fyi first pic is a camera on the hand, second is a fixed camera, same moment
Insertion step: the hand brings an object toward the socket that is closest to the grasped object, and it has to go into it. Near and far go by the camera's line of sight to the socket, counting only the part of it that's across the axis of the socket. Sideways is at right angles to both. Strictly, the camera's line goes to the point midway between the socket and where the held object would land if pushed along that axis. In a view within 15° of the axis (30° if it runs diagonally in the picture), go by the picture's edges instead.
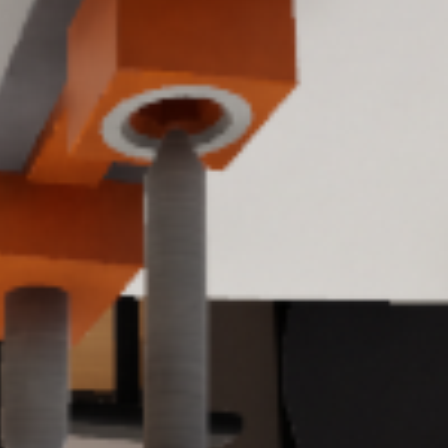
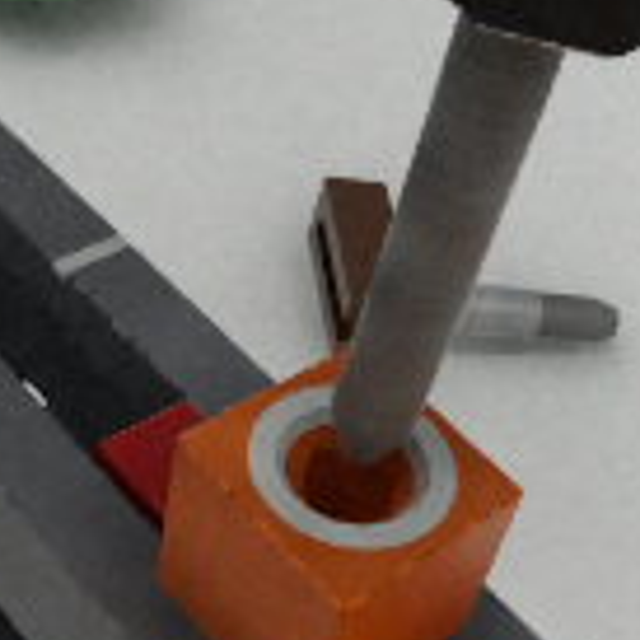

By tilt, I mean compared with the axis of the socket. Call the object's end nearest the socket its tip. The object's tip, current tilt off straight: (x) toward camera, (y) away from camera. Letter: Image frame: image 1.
x
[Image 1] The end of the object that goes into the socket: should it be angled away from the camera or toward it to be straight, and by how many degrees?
Away from the camera, 4°
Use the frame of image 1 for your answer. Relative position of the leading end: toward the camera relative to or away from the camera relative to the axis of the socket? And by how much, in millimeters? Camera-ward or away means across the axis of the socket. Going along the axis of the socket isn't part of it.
0 mm
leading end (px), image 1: [175, 131]
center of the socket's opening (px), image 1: [174, 124]
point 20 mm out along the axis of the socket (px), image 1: [178, 298]
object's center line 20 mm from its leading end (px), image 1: [175, 310]
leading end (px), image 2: [356, 456]
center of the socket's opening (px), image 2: [353, 463]
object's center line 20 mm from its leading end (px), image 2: [434, 250]
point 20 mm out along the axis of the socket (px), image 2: [413, 247]
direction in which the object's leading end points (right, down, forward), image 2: [-0.12, 0.65, 0.75]
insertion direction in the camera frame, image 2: [-0.08, 0.69, 0.72]
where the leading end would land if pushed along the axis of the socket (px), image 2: [354, 462]
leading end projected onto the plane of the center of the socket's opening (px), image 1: [175, 124]
